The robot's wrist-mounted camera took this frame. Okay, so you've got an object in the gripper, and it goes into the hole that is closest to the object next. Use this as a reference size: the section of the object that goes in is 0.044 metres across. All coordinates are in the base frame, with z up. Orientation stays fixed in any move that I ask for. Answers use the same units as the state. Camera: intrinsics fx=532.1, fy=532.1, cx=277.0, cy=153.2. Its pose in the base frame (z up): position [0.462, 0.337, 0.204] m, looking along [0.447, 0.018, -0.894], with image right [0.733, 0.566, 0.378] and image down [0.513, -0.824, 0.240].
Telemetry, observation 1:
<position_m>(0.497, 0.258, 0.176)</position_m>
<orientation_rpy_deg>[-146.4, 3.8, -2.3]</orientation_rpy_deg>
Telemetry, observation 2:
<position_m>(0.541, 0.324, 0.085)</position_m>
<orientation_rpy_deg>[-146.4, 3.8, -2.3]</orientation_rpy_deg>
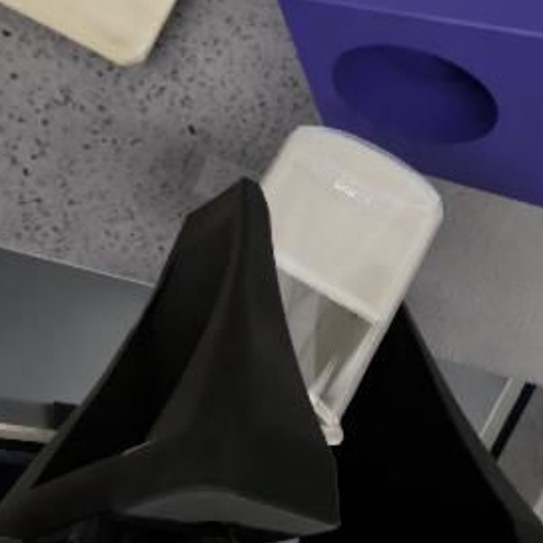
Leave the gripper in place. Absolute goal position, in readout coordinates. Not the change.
(0.541, 0.324, 0.085)
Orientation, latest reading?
[-146.4, 3.8, -2.3]
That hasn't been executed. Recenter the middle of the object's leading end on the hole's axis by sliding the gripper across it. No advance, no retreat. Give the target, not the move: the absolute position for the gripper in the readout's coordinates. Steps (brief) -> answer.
Now at (0.541, 0.324, 0.085)
Move by (0.002, 0.001, 0.002)
x: 0.541 + 0.002 = 0.543
y: 0.324 + 0.001 = 0.325
z: 0.085 + 0.002 = 0.087
Answer: (0.543, 0.325, 0.087)
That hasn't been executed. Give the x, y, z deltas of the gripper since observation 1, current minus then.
(0.044, 0.066, -0.091)
